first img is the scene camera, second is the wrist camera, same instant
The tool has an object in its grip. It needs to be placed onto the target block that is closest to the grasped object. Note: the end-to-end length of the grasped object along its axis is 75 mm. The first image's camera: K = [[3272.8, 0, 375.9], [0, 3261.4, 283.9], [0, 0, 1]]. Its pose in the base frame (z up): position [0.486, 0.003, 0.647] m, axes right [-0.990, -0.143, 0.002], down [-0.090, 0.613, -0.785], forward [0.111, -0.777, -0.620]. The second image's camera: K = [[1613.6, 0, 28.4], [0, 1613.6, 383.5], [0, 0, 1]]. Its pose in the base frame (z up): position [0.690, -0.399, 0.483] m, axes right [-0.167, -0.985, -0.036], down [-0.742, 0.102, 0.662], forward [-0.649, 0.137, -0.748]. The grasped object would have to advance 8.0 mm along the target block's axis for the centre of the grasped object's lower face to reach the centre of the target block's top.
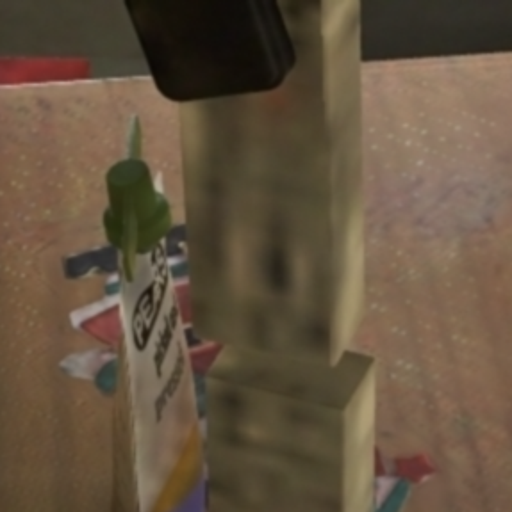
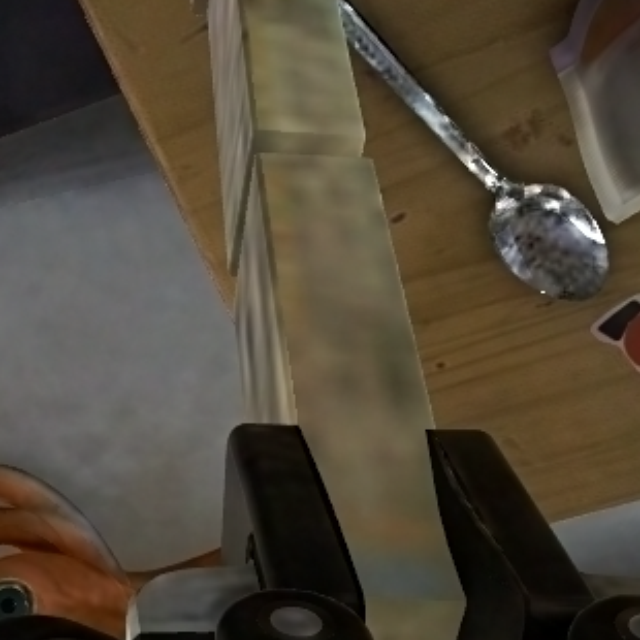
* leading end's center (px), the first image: (279, 326)
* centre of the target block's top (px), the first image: (290, 365)
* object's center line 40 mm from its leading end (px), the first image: (268, 127)
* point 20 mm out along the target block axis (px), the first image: (288, 270)
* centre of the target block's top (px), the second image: (295, 209)
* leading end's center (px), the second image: (300, 234)
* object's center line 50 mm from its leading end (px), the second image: (342, 499)
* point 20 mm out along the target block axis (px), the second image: (308, 301)
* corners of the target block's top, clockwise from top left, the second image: (252, 127), (368, 135), (334, 285), (227, 279)
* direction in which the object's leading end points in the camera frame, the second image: [0.04, -0.64, 0.76]
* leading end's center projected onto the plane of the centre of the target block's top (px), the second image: (294, 199)
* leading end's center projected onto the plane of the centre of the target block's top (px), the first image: (280, 364)

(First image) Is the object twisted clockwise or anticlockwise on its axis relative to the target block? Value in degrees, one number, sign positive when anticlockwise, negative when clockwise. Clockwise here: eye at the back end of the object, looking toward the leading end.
+1

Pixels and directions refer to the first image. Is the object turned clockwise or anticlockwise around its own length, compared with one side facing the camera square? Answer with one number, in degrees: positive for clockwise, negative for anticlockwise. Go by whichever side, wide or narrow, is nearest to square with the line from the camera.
+23

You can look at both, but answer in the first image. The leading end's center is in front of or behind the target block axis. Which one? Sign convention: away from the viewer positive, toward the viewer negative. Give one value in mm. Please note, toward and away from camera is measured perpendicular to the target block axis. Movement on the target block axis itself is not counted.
+0.4

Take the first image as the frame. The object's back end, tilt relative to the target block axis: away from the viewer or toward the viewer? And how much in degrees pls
0°

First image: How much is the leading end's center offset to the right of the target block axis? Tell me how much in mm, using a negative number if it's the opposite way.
-1.7

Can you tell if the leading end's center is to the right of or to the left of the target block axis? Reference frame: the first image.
left

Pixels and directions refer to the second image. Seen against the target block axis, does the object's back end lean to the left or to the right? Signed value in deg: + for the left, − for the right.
0
